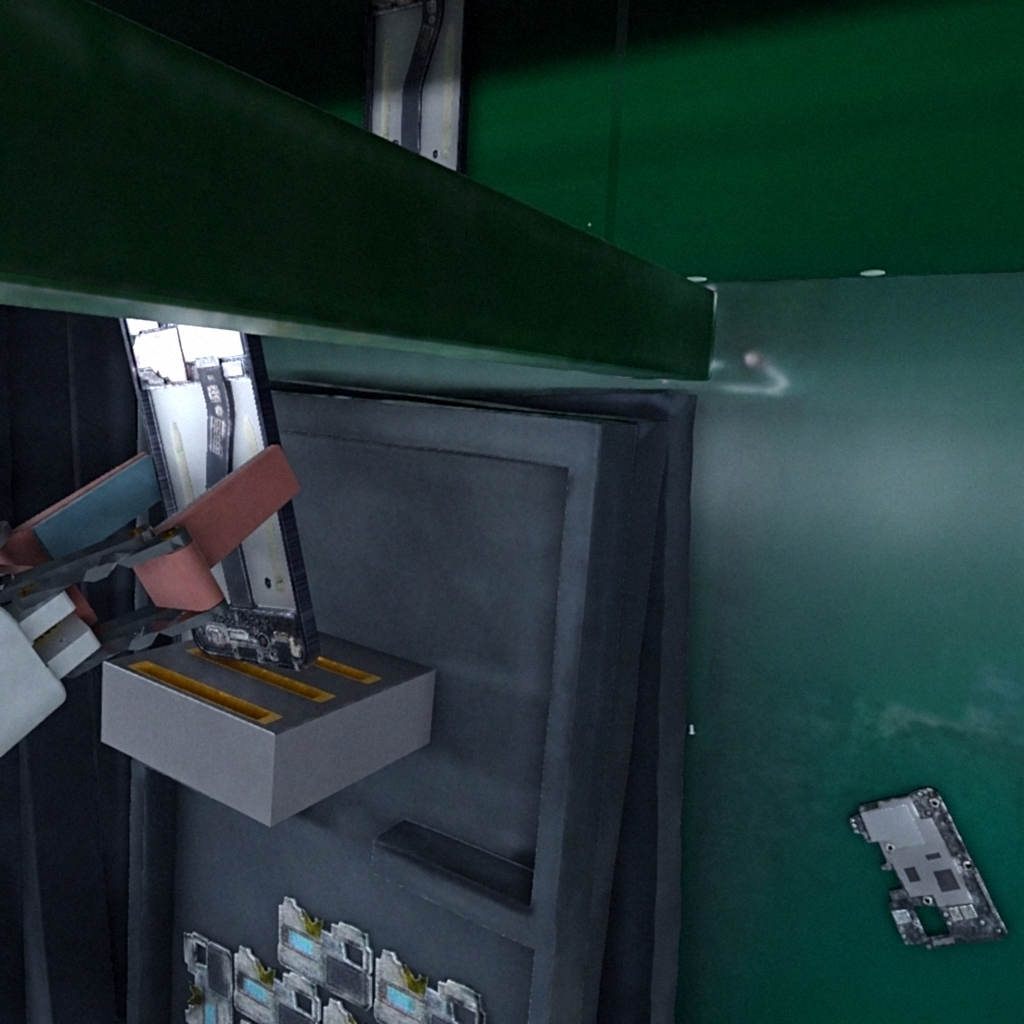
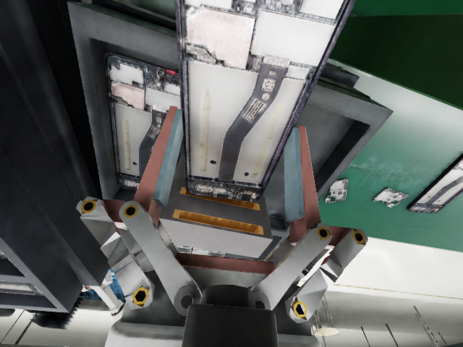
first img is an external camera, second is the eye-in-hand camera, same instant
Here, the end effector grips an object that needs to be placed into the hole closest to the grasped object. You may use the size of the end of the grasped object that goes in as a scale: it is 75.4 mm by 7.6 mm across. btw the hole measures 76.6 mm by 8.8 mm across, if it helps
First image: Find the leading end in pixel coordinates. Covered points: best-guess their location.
(257, 660)

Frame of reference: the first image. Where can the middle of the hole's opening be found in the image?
(256, 672)

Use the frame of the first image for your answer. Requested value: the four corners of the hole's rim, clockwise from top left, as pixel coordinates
(191, 653), (207, 648), (327, 693), (312, 699)

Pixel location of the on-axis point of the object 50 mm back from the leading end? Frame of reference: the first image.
(234, 552)

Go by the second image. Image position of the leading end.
(223, 195)

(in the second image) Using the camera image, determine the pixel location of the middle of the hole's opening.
(221, 199)

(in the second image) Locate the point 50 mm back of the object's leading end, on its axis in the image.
(230, 162)

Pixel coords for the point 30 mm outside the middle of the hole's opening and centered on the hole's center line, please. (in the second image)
(230, 178)

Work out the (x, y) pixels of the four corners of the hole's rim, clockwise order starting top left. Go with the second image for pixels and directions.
(186, 188), (255, 203), (255, 209), (184, 194)

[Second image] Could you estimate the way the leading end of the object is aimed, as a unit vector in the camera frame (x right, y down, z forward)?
[-0.15, 0.65, 0.75]

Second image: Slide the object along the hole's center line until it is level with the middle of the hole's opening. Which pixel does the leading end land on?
(221, 199)

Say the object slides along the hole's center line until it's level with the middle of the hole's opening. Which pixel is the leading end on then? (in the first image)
(256, 672)

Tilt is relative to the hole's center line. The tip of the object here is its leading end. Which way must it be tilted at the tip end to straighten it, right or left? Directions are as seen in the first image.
left
